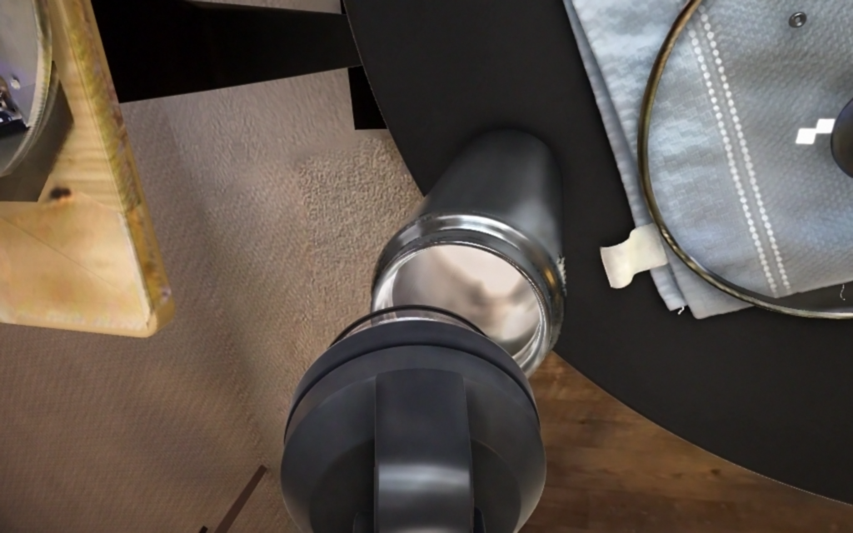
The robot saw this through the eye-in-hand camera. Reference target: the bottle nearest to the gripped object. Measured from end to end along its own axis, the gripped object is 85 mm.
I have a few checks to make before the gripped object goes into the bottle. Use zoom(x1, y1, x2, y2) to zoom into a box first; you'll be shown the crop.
zoom(150, 93, 590, 533)
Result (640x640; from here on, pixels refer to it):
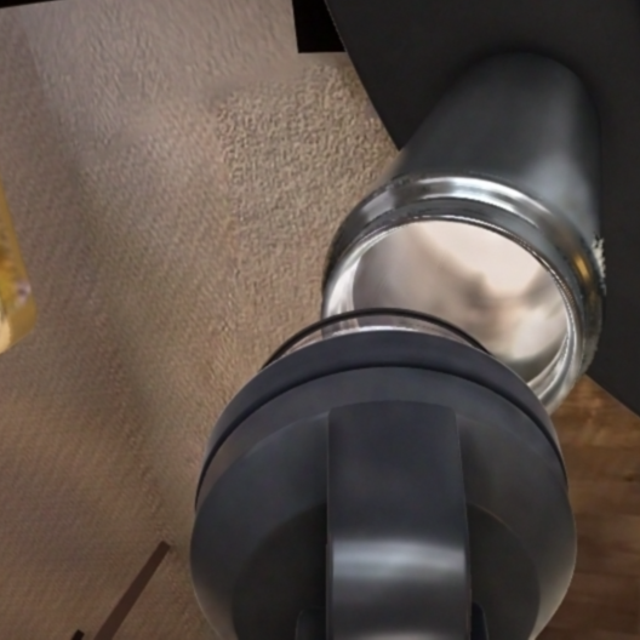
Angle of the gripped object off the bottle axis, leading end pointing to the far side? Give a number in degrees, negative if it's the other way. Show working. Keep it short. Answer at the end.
If it were straight, the gripped object would be seen about 40° from end-on
It's seen about 35° from end-on
Its back end leans 40 - 35 = 5° to the near side, so its leading end points to the far side
=> 5
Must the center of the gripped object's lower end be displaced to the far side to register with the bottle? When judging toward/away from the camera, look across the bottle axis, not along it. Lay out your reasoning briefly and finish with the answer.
Leading end at (381, 426), bottle at (446, 338)
Gap along the axis ≈ 31.5 mm
Pushed straight in, it lands at (408, 359)
Its miss has a component of 33.2 px to the far side
Scale that way ≈ 3.0 px/mm
Offset = 33.2 / 3.0 = 11.1 mm
=> No
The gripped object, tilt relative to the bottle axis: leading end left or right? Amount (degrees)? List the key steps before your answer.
Leading end at (381, 426)
50 mm back along its center line: (386, 585)
If it were straight, that would be at (316, 586)
The difference has a component of 65.7 px right
At about 5.33 px/mm, that's 65.7 / 5.33 = 12.3 mm
Its back end leans asin(12.3 / 50) = 14° that way, so its leading end points left
=> 14 degrees left
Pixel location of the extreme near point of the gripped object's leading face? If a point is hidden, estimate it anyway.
(419, 308)
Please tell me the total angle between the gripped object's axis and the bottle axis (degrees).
16
